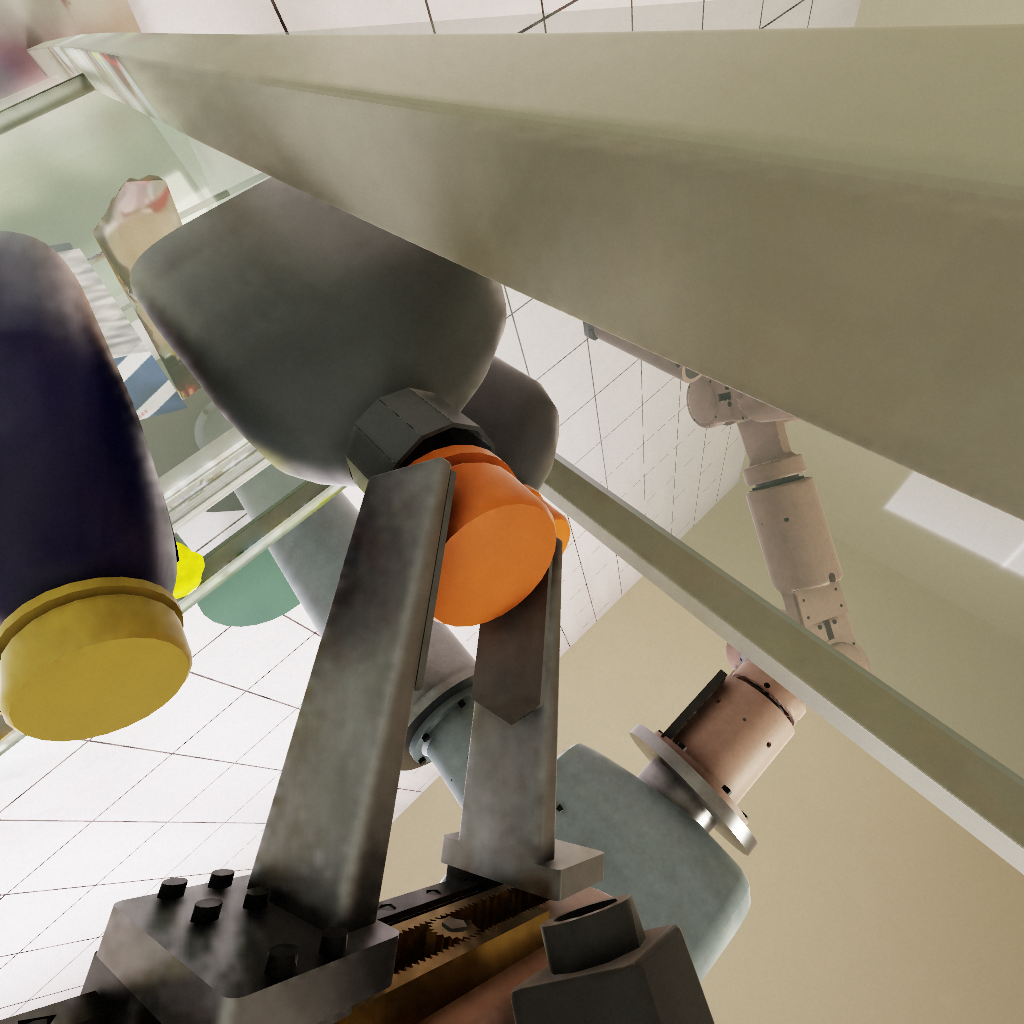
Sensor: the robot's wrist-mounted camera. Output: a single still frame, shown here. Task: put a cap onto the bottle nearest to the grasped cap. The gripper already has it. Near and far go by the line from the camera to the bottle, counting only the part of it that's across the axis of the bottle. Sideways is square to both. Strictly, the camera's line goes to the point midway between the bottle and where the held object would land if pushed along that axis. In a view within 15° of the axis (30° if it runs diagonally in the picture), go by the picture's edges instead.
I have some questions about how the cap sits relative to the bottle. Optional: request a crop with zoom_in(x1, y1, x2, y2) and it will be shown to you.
zoom_in(320, 370, 580, 630)
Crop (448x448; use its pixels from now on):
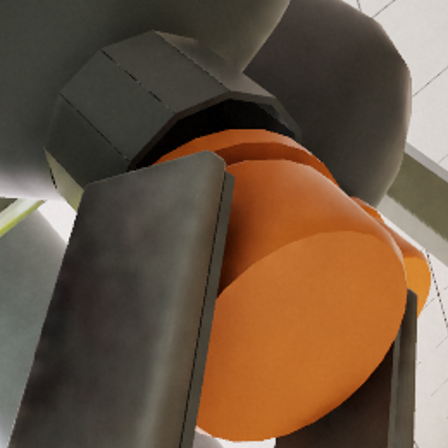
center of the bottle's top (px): [214, 195]
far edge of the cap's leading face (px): [283, 304]
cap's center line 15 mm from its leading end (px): [261, 294]
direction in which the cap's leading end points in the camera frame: [-0.53, -0.52, 0.67]
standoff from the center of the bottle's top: 5 mm
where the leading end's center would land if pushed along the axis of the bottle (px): [205, 230]
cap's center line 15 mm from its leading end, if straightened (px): [271, 295]

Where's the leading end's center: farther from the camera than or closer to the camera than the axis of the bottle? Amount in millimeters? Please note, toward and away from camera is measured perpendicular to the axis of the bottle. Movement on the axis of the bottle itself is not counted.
5 mm farther

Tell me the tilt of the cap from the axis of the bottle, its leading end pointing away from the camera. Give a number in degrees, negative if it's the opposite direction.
8

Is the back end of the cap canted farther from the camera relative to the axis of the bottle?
no

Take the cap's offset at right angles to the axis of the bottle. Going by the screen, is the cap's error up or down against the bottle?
The error is down on the screen.

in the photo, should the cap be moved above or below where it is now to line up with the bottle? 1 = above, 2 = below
1
